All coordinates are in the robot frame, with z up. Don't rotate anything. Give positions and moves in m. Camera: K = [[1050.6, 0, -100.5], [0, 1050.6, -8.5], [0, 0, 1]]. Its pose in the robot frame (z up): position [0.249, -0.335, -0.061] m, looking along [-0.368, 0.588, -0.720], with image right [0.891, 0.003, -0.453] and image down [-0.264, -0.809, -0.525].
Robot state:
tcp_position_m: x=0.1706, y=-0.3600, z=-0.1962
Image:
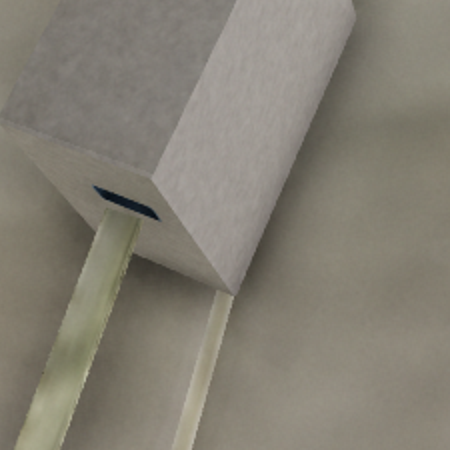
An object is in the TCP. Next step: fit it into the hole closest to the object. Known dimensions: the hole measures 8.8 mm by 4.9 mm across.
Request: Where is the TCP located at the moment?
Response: x=0.1706, y=-0.3600, z=-0.1962
